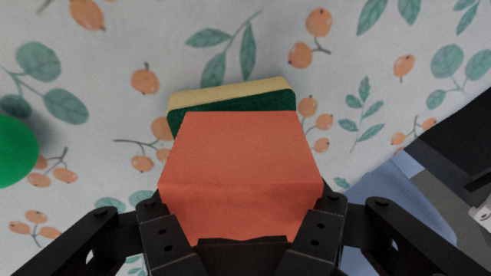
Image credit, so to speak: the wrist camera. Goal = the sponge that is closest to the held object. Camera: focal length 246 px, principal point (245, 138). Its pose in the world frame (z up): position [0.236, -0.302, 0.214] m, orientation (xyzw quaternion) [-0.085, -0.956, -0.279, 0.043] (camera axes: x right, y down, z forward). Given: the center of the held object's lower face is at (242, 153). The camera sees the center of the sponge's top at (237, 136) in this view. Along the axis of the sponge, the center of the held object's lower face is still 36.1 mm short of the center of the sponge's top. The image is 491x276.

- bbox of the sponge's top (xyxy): [163, 89, 298, 177]
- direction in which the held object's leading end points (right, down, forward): [-0.03, -0.54, 0.84]
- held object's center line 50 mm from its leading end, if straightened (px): (252, 205)
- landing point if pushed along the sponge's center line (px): (237, 128)
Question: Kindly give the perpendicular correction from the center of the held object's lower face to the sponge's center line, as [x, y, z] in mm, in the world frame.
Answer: [1.0, 8.3, 0.0]
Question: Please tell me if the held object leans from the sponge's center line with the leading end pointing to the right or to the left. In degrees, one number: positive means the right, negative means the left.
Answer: +6.0
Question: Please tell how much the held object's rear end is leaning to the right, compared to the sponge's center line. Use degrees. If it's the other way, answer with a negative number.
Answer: -6.0
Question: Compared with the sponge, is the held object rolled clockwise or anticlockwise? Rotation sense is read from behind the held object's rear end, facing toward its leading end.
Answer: clockwise
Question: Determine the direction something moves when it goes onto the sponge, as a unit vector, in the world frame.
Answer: [0.00, 0.00, -1.00]
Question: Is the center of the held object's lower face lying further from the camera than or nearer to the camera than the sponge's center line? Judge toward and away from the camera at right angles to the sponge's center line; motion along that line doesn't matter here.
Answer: nearer
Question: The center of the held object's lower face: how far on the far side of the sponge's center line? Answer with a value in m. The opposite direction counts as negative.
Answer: -0.0083
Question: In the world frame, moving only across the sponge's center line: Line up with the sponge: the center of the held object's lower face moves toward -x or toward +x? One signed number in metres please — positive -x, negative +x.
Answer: -0.0010
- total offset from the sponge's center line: 0.0084 m
